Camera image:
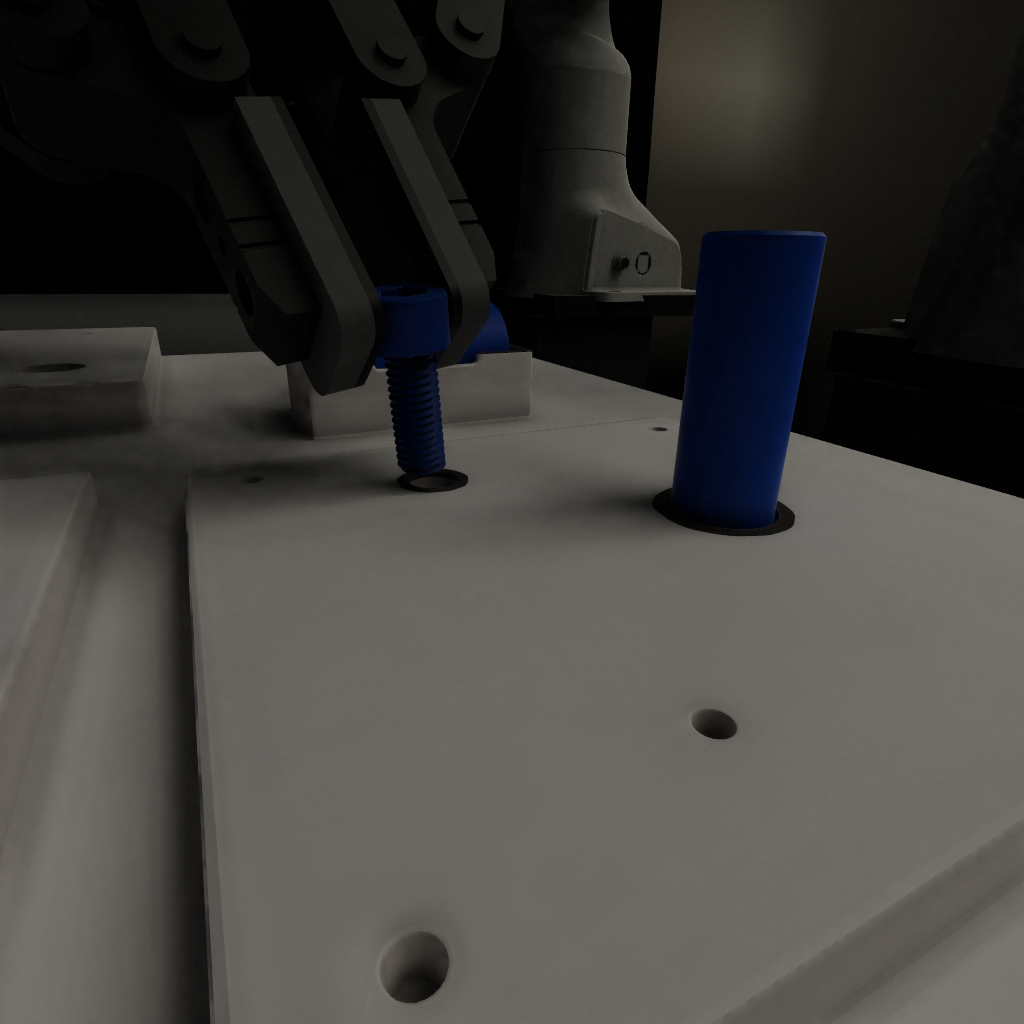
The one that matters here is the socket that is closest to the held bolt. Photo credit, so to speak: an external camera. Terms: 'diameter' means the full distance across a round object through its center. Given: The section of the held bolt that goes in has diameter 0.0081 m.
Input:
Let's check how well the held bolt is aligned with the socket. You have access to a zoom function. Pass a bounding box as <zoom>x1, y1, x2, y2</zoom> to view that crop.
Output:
<zoom>280, 210, 590, 520</zoom>
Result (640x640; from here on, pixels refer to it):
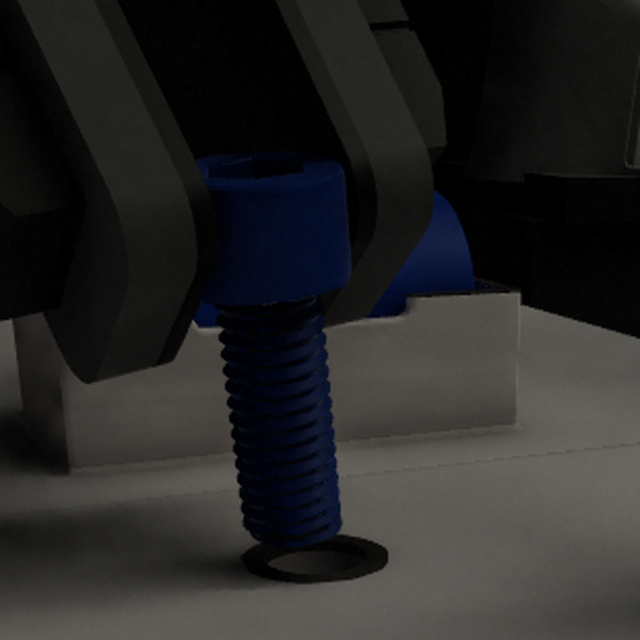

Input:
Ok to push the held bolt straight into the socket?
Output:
Not yet. Swing the held bolt's rear end 3 degrees right and 9 degrees farther from the camera, pivoting on its leading end. Shift the held bolt 2 mm right and 3 mm farther from the camera. Then guide it straight in.

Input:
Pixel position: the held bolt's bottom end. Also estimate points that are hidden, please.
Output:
(293, 525)

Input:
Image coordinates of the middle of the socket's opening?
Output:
(316, 556)

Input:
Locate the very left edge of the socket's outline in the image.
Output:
(263, 558)

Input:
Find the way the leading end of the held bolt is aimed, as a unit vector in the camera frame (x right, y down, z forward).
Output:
[0.02, 0.86, 0.52]

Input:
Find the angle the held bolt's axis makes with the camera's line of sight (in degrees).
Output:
64 degrees

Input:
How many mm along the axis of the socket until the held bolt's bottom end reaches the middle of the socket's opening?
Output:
4 mm

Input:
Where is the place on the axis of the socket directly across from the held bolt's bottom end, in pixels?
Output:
(314, 514)

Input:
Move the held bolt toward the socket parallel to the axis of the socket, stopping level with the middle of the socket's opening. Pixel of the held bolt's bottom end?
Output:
(294, 568)

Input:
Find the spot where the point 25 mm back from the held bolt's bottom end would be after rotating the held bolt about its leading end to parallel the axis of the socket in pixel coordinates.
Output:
(280, 208)
